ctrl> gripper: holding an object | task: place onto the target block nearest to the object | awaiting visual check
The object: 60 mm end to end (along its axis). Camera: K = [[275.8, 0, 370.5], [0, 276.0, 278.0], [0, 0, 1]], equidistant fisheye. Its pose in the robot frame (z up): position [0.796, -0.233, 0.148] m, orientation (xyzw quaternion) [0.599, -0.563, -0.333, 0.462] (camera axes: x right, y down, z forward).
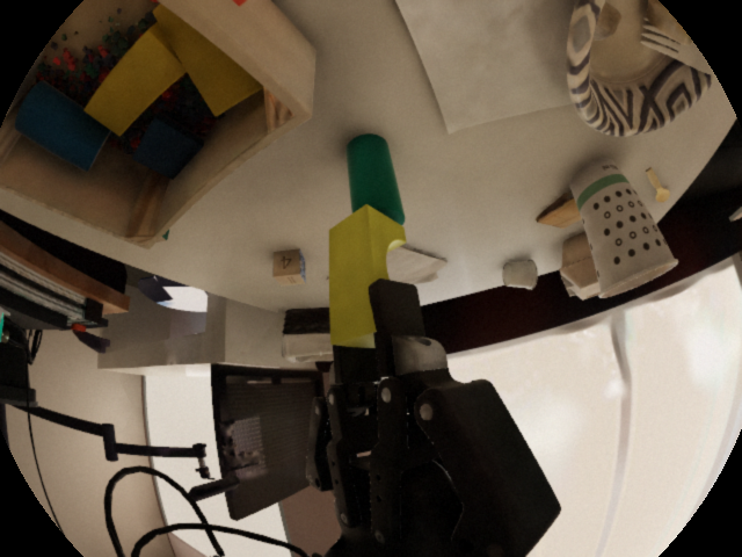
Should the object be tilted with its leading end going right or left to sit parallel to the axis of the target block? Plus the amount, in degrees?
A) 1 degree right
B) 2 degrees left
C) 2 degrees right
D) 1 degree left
B

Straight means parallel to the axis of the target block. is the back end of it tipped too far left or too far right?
left

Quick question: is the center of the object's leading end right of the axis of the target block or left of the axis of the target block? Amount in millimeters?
7.3 mm left

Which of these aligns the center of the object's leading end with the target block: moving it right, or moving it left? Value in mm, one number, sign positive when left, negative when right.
-7.3

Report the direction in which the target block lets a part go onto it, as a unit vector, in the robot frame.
[0.00, 0.00, -1.00]

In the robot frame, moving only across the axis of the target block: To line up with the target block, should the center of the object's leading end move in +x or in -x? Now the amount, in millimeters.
0.9 mm -x

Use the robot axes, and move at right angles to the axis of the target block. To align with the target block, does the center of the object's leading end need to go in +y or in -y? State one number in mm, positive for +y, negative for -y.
-7.7

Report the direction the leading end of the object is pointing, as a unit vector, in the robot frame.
[-0.06, -0.05, -1.00]

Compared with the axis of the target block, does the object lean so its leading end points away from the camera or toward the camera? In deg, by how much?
4 degrees away

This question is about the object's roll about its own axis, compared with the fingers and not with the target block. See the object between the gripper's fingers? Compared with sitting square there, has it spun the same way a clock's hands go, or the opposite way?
It has spun the same way as a clock's hands, by 12°.

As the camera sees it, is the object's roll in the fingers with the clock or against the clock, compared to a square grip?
with the clock

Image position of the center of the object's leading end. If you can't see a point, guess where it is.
(366, 228)

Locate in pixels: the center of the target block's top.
(379, 223)

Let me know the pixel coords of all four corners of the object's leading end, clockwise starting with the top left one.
(328, 230), (367, 203), (404, 226), (366, 248)

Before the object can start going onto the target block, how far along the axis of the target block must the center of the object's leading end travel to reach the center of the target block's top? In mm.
3.4 mm

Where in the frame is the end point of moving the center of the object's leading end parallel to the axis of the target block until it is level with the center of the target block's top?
(365, 222)

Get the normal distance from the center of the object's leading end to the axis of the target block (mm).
7.7
